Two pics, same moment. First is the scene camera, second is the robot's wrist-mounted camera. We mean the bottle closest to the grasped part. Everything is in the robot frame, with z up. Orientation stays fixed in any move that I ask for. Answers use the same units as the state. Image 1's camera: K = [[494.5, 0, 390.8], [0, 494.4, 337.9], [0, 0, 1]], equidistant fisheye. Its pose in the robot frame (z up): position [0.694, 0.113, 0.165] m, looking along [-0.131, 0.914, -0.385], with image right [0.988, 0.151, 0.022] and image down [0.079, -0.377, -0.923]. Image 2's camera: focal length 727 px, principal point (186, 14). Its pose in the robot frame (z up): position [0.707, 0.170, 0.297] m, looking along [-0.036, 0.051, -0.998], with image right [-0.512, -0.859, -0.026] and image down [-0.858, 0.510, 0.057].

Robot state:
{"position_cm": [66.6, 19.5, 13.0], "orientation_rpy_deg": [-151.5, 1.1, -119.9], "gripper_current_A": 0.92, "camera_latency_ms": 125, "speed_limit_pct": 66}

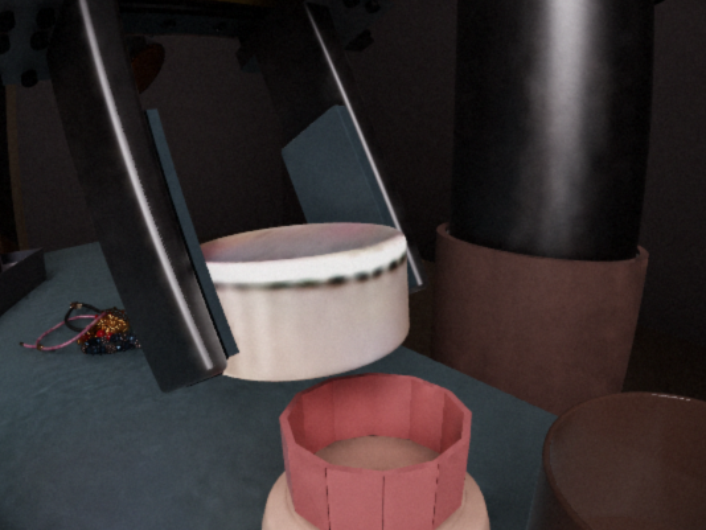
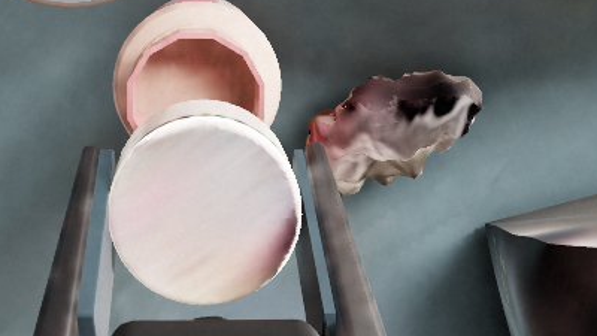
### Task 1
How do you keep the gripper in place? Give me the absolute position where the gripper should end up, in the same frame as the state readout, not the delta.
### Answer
[66.6, 19.5, 13.0]
